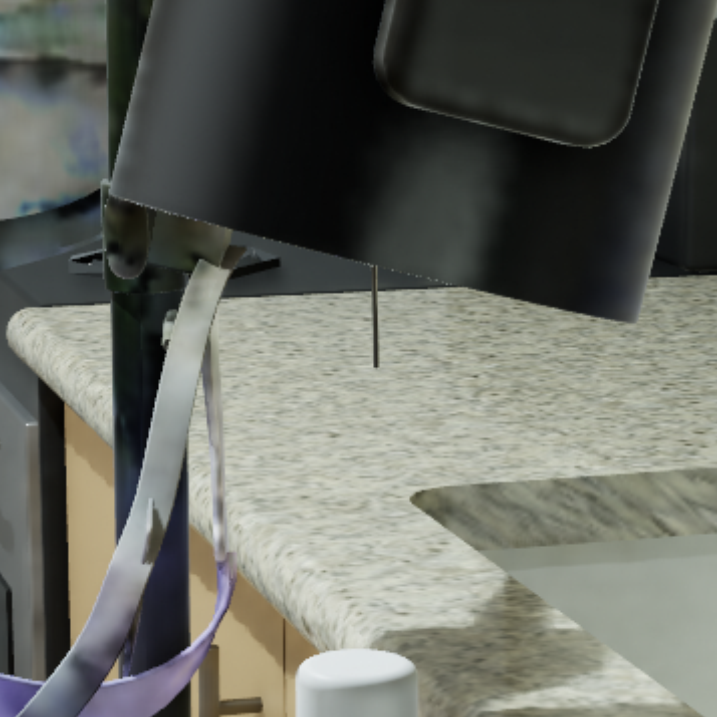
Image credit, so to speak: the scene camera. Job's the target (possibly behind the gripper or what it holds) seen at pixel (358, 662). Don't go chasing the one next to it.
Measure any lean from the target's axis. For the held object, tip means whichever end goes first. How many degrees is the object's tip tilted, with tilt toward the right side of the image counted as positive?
-14.0°
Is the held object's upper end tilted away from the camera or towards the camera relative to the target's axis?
Away
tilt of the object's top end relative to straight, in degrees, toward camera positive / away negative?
-7.0°
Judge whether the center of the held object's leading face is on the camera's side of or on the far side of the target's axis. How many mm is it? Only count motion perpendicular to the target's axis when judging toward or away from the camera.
1 mm to the far side
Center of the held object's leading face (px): (372, 260)
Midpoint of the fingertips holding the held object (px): (424, 146)
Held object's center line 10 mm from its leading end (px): (398, 156)
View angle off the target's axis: 73.6°
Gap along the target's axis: 39 mm
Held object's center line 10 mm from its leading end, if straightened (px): (372, 154)
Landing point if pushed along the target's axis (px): (372, 660)
